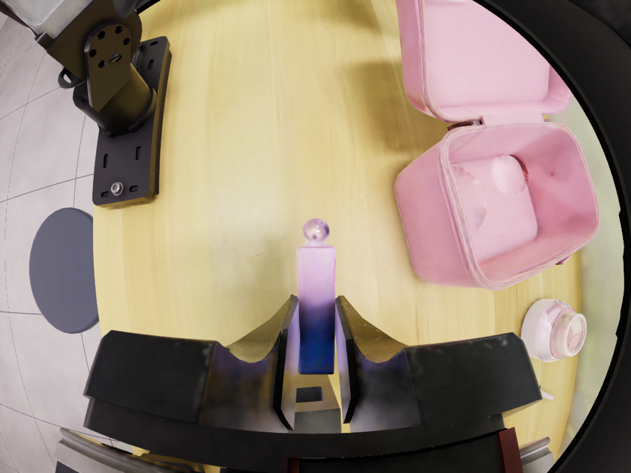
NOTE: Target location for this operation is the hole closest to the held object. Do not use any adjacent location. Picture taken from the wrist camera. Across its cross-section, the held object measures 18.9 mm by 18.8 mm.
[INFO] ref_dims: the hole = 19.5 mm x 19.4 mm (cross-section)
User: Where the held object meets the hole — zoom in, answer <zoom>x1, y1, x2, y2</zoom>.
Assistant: <zoom>230, 210, 460, 440</zoom>
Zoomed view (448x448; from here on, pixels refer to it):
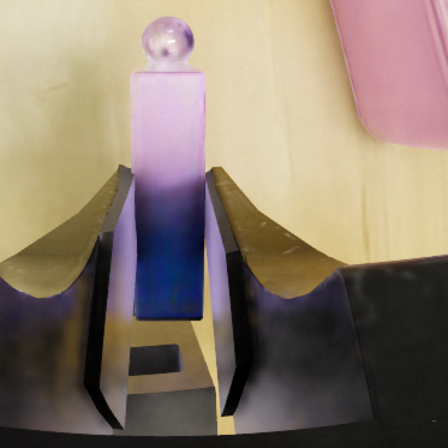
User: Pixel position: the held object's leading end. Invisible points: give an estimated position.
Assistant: (169, 306)
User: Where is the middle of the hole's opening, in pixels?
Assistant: (147, 359)
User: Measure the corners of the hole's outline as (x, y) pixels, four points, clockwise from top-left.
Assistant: (113, 348), (178, 343), (186, 371), (112, 377)
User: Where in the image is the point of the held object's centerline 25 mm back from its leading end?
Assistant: (168, 227)
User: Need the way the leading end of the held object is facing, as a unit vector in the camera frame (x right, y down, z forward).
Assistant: [0.01, 1.00, 0.04]
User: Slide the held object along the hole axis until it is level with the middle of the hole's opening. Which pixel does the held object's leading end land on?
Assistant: (172, 348)
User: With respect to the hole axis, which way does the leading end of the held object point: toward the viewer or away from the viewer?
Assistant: away
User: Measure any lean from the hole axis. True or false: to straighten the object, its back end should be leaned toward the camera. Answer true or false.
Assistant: false
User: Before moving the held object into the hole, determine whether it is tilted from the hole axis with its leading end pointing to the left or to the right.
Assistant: left
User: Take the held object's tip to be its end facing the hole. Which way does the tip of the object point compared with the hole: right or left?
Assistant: Left
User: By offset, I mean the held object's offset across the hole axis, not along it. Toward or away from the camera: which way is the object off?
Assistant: Away from the camera
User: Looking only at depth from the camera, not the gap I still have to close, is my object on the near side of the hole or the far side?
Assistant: It's on the far side.
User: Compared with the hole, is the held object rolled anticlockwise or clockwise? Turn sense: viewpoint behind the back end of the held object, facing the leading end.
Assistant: clockwise
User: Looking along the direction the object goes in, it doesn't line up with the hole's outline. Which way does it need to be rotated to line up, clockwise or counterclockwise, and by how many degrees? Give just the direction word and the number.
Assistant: counterclockwise 5
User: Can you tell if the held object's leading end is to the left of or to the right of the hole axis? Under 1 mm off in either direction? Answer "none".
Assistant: right
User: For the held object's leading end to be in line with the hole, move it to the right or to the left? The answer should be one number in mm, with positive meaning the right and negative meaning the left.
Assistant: -7.2
